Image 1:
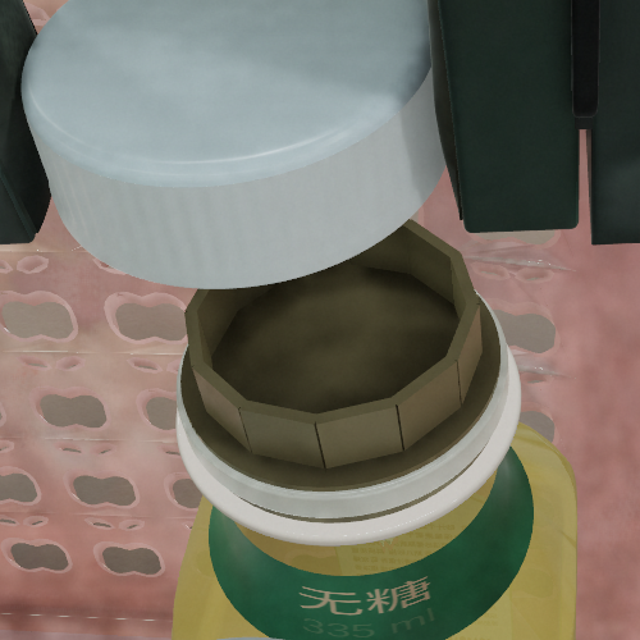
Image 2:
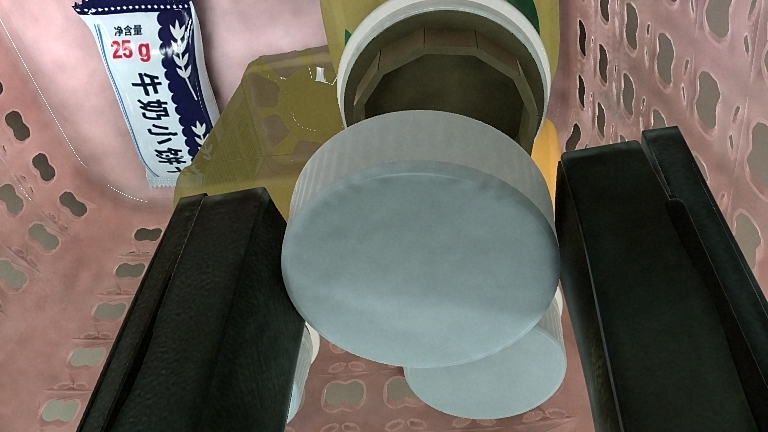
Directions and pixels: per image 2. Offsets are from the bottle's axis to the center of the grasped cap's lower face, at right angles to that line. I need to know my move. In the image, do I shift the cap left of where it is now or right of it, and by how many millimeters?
Right of it, 3.9 mm
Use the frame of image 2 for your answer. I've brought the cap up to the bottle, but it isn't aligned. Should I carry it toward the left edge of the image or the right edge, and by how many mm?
The right edge, 3.9 mm
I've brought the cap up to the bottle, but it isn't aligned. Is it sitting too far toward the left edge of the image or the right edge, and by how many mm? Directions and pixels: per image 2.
The left edge, 3.9 mm
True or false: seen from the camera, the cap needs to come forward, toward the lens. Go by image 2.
True
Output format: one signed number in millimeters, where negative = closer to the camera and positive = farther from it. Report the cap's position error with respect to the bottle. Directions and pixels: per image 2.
2.2
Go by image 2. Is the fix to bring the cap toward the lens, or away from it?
Toward the lens, 2.2 mm.
